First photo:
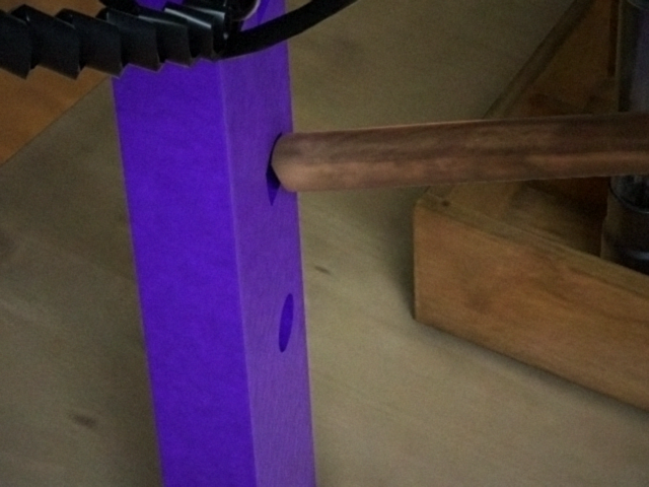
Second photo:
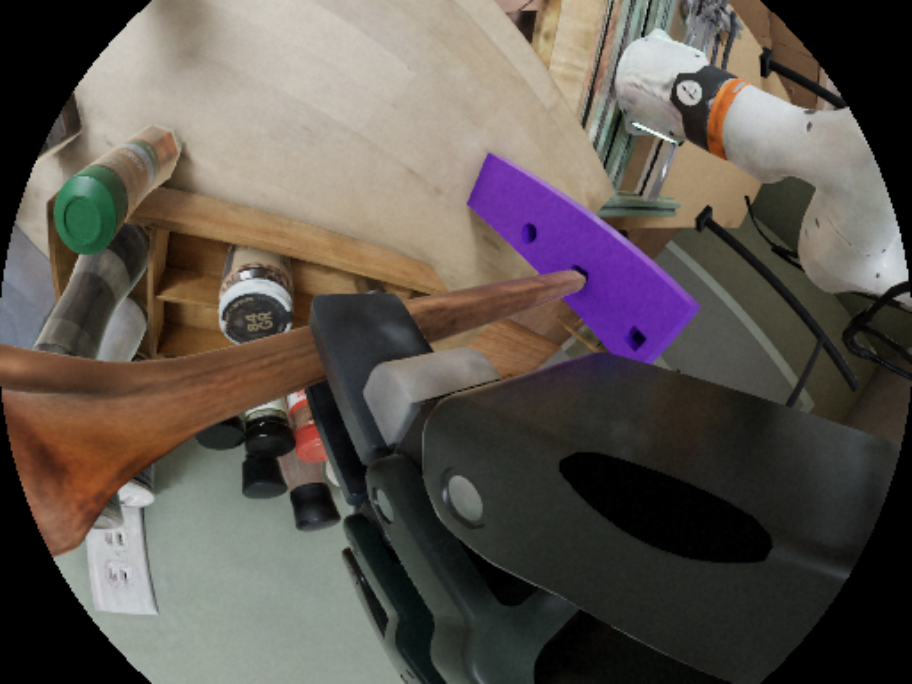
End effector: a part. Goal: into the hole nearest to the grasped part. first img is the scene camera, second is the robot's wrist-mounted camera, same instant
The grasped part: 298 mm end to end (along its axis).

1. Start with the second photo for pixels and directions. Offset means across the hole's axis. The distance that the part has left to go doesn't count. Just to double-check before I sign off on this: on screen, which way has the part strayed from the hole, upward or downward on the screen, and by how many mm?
Downward, 2 mm

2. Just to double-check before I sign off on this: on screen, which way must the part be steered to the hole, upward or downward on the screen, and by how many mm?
Upward, 2 mm

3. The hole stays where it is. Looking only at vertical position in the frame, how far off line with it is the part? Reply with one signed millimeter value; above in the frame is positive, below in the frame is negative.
-2 mm

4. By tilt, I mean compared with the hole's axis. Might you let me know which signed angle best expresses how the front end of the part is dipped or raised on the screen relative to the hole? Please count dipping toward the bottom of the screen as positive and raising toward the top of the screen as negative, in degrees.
-5°

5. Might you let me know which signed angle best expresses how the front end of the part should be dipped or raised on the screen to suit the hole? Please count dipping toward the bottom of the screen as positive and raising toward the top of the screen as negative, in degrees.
+5°

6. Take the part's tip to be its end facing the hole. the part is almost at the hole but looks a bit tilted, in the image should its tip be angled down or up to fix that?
its tip should be angled down.

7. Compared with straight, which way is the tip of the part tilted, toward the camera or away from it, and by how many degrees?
Away from the camera, 17°

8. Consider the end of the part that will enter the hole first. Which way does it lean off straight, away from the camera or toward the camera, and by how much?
Away from the camera, 17°
